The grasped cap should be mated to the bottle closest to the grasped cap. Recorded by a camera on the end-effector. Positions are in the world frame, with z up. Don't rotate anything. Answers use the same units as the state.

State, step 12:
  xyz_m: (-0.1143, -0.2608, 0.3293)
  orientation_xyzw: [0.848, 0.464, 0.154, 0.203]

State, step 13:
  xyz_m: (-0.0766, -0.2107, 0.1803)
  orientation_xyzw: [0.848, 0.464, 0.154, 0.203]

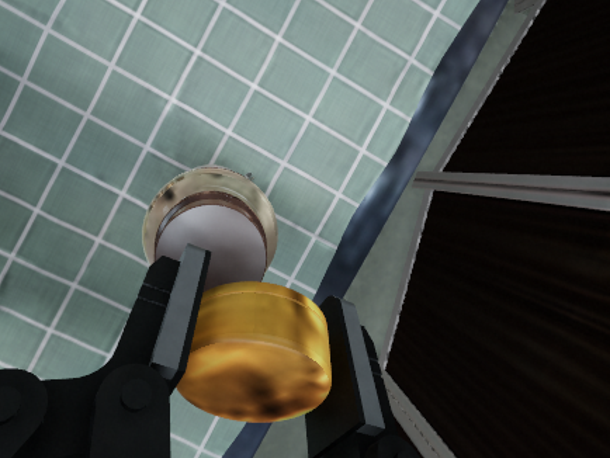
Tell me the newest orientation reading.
[0.848, 0.464, 0.154, 0.203]
